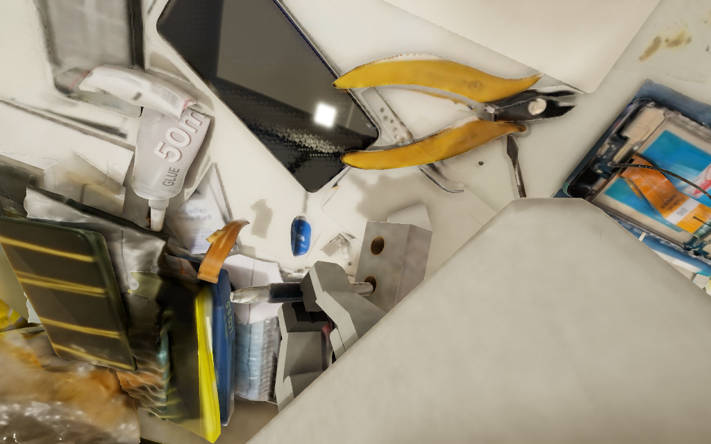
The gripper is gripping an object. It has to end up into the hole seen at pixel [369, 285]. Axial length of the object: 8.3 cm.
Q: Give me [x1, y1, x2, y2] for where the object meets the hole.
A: [330, 250, 430, 350]
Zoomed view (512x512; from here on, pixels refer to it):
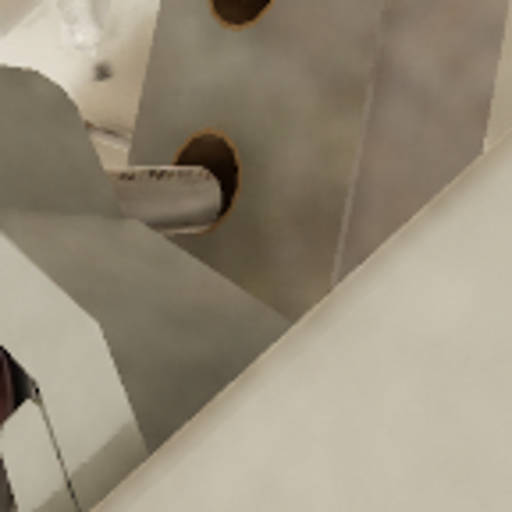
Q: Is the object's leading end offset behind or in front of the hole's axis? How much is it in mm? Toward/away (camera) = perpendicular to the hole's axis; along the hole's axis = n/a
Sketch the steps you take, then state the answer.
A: Leading end at (203, 198), hole at (203, 180)
Gap along the axis ≈ 11.4 mm
Pushed straight in, it lands at (270, 205)
Its miss has a component of 68.6 px toward the viewer
Scale that way ≈ 5.55 px/mm
Offset = 68.6 / 5.55 = 12.4 mm
=> in front, 12.4 mm
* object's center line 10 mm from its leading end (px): (144, 201)
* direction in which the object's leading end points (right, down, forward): [0.70, 0.13, 0.70]
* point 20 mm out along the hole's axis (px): (84, 167)
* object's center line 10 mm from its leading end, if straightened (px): (140, 192)
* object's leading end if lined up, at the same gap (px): (137, 173)
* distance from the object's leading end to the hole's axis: 12.5 mm
